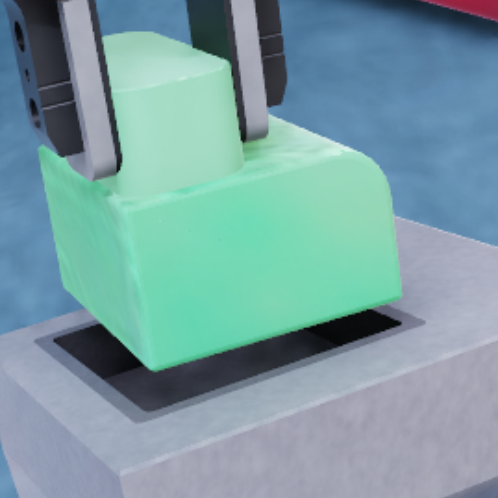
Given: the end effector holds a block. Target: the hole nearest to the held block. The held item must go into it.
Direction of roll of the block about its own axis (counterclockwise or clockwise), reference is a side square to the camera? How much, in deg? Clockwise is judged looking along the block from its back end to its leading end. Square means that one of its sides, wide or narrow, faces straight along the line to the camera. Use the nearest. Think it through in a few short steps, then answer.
Across its leading end, its midline runs from [103, 328] to [338, 262]
Square to the camera, that would run from [96, 313] to [351, 275]
So it's rolled about 20° counterclockwise
Answer: Counterclockwise, 20 degrees

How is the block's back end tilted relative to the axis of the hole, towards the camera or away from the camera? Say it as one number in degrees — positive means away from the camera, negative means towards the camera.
-3

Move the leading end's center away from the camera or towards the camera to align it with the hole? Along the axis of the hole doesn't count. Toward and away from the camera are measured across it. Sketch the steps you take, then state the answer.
Leading end at [223, 294], hole at [217, 332]
Gap along the axis ≈ 9.5 mm
Pushed straight in, it lands at [231, 332]
Its miss has a component of 3.5 px towards the camera
Scale that way ≈ 1.38 px/mm
Offset = 3.5 / 1.38 = 2.5 mm
Answer: Away

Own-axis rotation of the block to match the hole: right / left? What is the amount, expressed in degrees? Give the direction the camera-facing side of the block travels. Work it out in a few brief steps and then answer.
Across its leading end, its midline runs from [103, 328] to [338, 262]
Matched to the hole, that would run from [104, 330] to [336, 261]
So it's rolled about 2° left
Answer: Right, 2 degrees

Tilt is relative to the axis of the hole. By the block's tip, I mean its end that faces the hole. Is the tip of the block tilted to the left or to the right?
The tip is tilted to the left.

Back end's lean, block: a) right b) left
a
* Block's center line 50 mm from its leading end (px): [192, 85]
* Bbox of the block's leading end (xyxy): [62, 229, 405, 375]
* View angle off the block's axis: 69 degrees
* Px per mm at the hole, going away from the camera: 1.4
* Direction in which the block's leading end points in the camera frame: [0.15, 0.93, 0.32]
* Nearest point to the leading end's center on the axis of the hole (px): [209, 294]
